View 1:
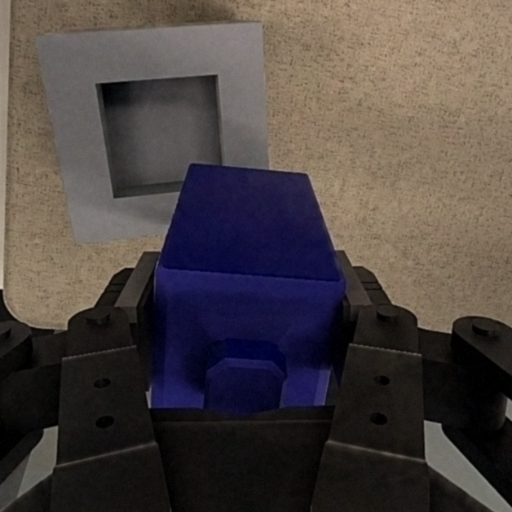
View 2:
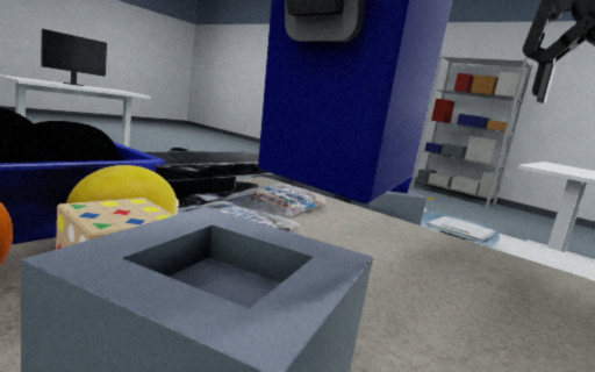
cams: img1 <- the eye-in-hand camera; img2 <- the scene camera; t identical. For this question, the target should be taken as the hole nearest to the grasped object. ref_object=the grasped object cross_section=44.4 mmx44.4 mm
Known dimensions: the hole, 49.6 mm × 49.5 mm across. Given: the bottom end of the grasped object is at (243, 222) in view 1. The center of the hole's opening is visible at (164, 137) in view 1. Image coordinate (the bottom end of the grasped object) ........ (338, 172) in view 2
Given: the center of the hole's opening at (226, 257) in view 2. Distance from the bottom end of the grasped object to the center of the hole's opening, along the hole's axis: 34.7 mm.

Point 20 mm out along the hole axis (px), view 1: (164, 149)
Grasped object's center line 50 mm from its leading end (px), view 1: (243, 292)
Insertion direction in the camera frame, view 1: [-0.16, -0.33, 0.93]
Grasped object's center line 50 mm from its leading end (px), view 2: (360, 32)
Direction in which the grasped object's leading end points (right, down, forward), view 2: [-0.11, 0.93, 0.34]
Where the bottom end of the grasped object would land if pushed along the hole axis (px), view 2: (323, 257)
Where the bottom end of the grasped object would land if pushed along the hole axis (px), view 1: (233, 192)

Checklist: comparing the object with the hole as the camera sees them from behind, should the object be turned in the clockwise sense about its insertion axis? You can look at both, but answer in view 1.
No

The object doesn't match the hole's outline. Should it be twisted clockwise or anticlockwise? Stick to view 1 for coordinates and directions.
anticlockwise

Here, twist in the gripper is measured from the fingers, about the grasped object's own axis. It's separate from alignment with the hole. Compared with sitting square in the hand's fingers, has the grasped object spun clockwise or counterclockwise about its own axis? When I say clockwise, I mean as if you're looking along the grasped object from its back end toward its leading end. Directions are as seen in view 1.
Clockwise

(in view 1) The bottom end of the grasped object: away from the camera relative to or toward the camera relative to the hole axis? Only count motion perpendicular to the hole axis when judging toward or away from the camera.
Away

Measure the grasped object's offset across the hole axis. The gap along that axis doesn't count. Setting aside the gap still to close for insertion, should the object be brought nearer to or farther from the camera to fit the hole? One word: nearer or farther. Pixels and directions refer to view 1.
nearer

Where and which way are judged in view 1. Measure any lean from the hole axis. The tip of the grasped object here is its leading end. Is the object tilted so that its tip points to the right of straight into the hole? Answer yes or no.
yes

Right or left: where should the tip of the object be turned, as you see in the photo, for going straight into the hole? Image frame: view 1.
left

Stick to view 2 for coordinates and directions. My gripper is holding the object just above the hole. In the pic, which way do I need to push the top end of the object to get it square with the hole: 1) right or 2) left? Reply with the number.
1

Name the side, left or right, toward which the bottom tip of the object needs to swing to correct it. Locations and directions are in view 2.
left

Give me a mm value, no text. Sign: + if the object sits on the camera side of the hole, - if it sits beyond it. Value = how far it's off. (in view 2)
-13.7
